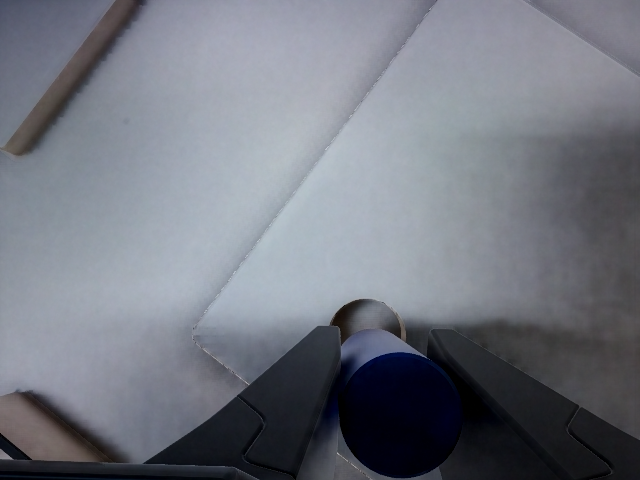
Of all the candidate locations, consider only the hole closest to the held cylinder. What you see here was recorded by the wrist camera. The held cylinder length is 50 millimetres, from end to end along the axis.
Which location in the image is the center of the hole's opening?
[366, 337]

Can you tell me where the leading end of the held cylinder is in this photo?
[373, 366]

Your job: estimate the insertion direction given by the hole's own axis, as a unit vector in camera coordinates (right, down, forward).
[0.06, 0.08, 0.99]

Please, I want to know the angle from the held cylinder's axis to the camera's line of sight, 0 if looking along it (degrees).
8 degrees

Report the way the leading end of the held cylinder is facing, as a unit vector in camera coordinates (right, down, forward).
[0.02, 0.08, 1.00]

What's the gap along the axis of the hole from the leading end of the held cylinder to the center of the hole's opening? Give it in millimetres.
Hard to tell from nearly end-on: probably 0 to 13 mm. A look from the side would settle it.

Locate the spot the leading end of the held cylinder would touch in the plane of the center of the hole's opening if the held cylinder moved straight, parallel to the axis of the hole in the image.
[373, 365]

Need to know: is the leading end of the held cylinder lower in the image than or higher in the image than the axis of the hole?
Lower

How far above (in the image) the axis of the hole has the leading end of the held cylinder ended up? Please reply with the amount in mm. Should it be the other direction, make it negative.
-6

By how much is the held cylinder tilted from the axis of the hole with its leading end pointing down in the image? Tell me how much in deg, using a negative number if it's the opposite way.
0
